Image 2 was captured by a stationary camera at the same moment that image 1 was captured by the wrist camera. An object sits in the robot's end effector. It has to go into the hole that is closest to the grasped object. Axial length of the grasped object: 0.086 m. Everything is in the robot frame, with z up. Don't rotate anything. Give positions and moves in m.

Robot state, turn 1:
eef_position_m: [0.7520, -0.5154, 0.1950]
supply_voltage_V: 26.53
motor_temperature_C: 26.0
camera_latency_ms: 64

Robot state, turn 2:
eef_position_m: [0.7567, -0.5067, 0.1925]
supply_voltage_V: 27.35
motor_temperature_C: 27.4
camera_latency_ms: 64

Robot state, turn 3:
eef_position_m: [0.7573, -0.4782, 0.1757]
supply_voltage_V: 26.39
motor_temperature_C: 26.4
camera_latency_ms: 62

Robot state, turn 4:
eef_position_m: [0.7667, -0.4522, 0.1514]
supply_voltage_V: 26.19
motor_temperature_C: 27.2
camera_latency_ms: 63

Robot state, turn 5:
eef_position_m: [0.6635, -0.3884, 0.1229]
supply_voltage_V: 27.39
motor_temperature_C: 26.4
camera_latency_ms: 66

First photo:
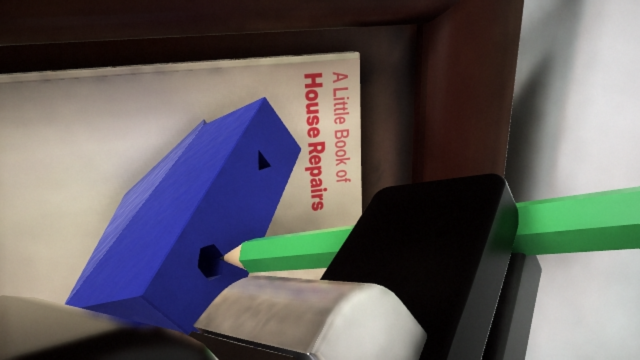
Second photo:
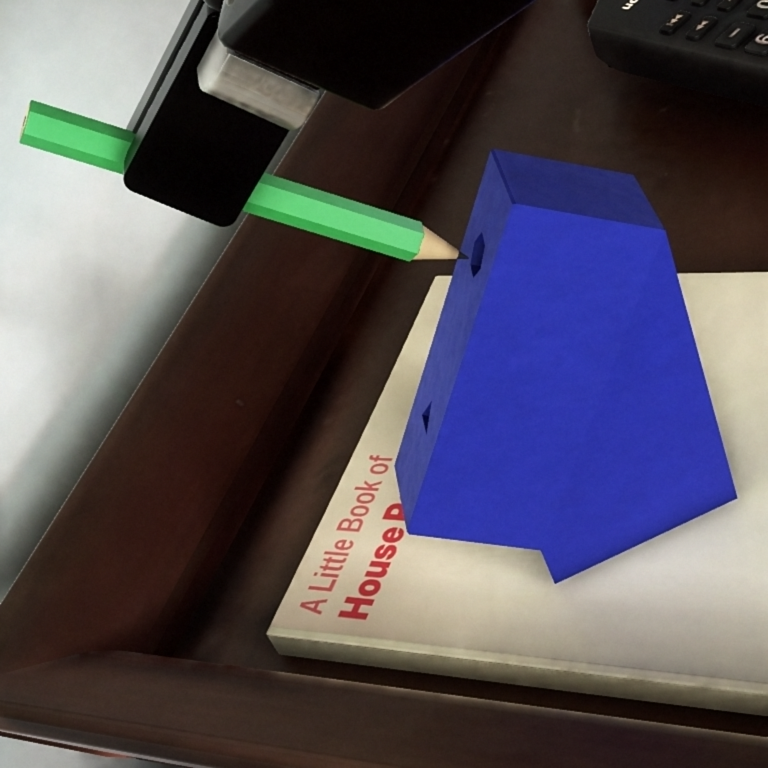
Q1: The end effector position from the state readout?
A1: [0.6635, -0.3884, 0.1229]
